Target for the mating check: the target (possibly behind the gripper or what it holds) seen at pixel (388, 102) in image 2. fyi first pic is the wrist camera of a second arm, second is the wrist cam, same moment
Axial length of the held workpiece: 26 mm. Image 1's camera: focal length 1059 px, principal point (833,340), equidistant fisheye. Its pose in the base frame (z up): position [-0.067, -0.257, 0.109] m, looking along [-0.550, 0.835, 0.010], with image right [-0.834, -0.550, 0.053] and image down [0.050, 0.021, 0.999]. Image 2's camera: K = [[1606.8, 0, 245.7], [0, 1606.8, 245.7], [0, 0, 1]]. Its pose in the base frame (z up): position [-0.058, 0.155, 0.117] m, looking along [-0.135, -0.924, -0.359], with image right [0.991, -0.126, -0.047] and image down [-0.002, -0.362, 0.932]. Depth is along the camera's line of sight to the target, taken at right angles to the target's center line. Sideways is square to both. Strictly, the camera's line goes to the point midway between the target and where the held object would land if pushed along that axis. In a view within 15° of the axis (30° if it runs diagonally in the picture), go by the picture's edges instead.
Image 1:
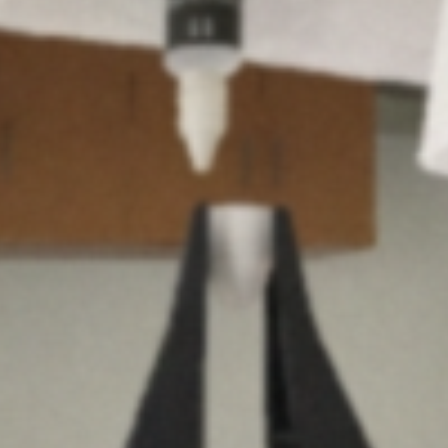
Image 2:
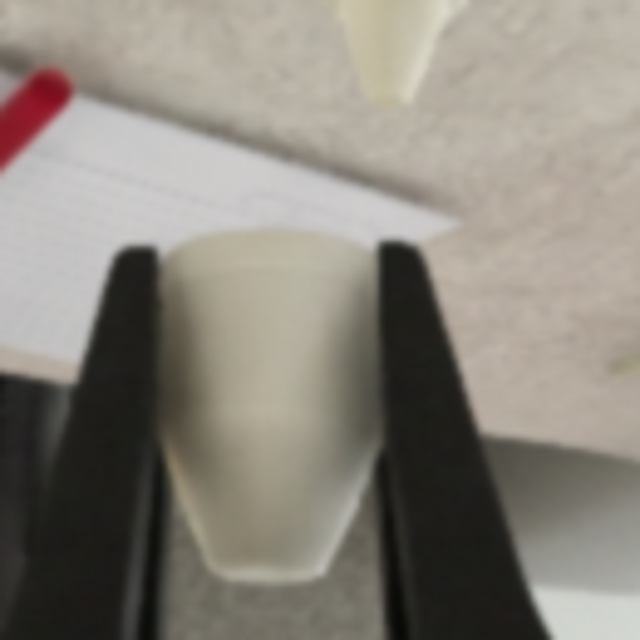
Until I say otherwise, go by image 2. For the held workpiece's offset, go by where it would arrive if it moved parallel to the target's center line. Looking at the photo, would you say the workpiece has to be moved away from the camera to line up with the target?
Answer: No
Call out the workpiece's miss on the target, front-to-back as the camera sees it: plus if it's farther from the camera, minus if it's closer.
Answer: +8 mm
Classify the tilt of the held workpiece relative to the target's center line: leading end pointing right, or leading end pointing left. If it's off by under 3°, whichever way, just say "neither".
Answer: neither
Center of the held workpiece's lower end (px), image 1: (238,210)
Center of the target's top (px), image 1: (202,170)
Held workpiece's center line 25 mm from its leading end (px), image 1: (238,307)
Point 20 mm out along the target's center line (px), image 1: (202,245)
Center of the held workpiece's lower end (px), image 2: (274,268)
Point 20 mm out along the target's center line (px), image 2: (384,334)
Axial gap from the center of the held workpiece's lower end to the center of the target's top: 12 mm
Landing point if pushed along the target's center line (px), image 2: (279,140)
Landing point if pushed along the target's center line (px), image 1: (238,165)
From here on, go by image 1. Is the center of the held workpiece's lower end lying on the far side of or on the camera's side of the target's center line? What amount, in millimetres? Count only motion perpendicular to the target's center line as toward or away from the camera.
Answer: Camera's side, 7 mm
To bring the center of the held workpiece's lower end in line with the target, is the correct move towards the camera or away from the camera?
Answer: Away
